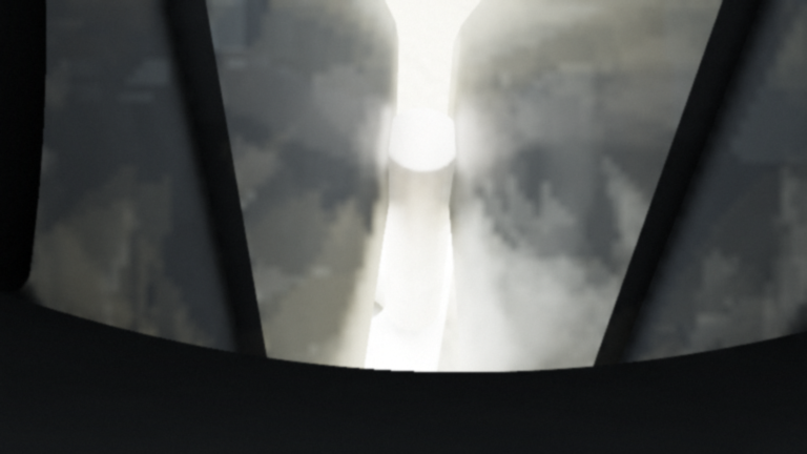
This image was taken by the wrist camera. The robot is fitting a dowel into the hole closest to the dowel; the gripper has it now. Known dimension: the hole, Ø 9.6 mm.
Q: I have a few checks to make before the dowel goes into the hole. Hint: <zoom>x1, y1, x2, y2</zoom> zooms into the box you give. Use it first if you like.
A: <zoom>300, 160, 560, 420</zoom>
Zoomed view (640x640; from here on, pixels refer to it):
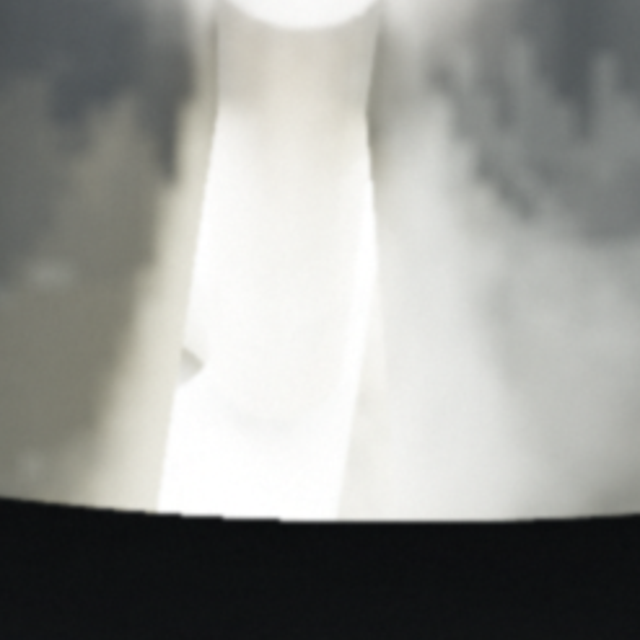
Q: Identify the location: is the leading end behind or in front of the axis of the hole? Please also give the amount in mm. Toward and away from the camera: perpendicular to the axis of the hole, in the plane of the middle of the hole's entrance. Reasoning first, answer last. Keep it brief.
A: Leading end at (276, 359), hole at (144, 323)
Gap along the axis ≈ 3.6 mm
Pushed straight in, it lands at (275, 379)
Its miss has a component of 56.9 px toward the viewer
Scale that way ≈ 13.58 px/mm
Offset = 56.9 / 13.58 = 4.2 mm
=> in front, 4.2 mm
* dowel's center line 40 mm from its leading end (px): (295, 37)
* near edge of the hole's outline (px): (144, 394)
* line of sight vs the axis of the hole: 24°
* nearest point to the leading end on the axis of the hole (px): (143, 302)
